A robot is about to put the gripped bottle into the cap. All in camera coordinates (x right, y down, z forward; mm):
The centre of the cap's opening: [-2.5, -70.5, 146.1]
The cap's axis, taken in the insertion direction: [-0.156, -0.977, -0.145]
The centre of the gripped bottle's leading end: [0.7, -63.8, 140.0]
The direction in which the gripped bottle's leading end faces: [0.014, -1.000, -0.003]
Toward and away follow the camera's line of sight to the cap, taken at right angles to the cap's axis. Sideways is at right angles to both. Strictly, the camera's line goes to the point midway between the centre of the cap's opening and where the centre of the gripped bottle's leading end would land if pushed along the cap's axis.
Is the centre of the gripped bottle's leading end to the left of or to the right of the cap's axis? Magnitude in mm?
2.6 mm right
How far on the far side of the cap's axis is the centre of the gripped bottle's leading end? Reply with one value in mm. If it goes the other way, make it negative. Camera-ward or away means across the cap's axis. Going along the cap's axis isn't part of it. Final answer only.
-6.9
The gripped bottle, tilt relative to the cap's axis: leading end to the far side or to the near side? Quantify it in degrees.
9 degrees to the far side
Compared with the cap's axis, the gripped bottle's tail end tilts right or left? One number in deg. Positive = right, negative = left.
-9
